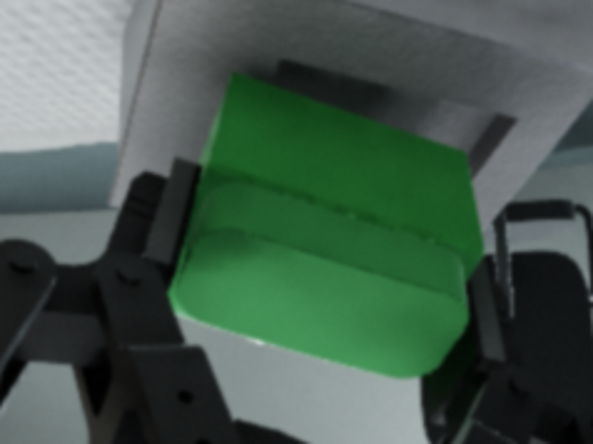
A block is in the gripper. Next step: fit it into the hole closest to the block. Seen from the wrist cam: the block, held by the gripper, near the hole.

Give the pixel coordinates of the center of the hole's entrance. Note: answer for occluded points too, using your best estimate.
(362, 161)
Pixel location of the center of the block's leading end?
(310, 203)
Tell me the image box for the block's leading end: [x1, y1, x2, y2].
[166, 71, 466, 311]
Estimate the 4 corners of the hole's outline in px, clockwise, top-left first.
(280, 58), (518, 118), (425, 240), (222, 196)
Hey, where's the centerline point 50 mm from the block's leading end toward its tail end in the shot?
(298, 344)
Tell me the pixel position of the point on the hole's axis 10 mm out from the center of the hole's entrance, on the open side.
(361, 192)
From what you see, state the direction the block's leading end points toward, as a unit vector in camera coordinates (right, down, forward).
[0.05, -0.40, 0.92]
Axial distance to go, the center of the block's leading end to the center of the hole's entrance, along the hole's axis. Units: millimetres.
14 mm
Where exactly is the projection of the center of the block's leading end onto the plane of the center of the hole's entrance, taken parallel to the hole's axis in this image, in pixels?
(312, 160)
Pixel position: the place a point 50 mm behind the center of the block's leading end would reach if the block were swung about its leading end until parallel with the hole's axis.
(297, 383)
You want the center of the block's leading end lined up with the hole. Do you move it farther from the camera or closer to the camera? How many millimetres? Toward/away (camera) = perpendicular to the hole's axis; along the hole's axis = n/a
0 mm
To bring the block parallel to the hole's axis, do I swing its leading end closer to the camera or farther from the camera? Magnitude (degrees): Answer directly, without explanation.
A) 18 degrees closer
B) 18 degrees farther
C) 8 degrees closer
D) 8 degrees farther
A
